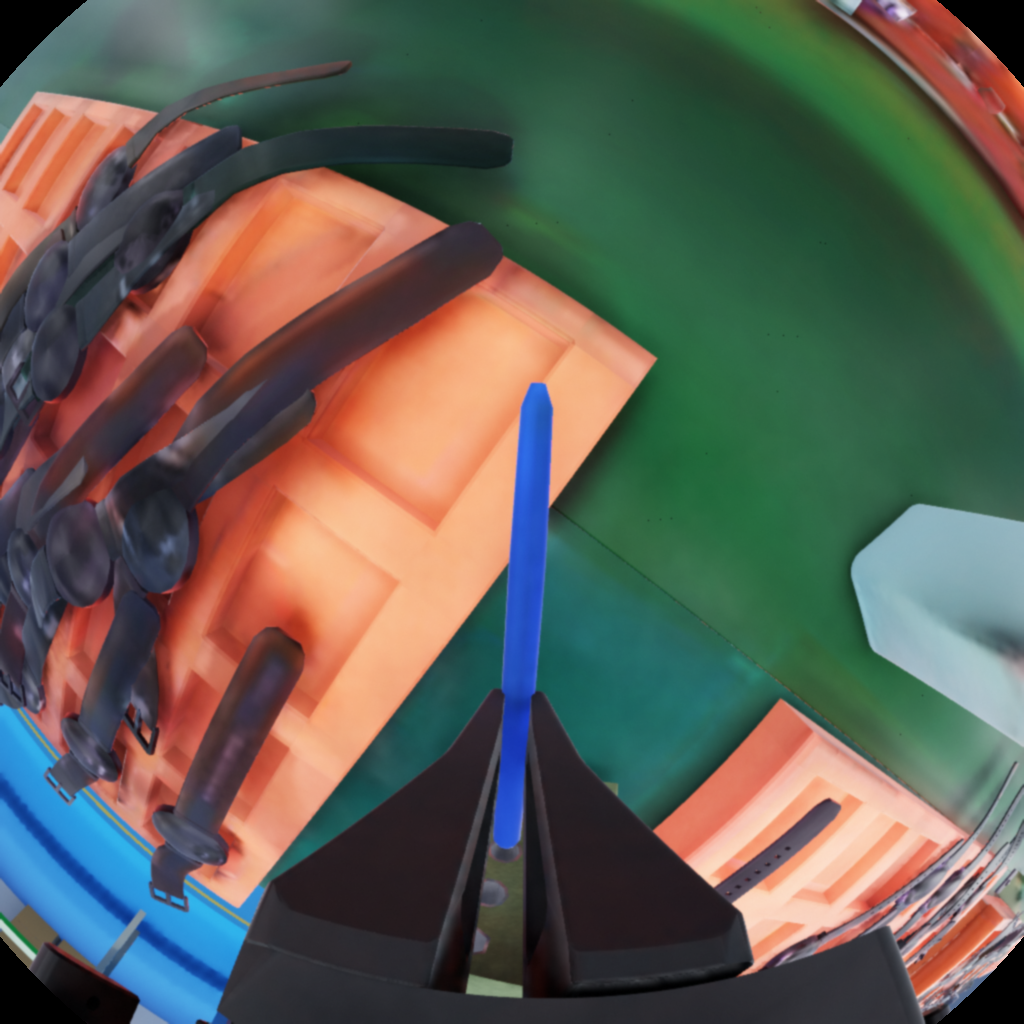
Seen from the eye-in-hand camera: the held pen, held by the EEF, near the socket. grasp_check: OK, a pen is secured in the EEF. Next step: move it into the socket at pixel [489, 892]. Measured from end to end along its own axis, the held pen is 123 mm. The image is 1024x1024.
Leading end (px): [506, 842]
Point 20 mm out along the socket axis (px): [492, 853]
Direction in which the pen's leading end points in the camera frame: [-0.06, 0.99, 0.15]
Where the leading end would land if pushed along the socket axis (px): [502, 871]
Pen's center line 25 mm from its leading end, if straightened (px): [512, 782]
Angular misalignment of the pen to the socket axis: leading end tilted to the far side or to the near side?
Far side
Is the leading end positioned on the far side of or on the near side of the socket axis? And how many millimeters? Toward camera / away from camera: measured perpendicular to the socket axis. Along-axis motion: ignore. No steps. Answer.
9.2 mm to the far side
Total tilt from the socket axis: 1.8°
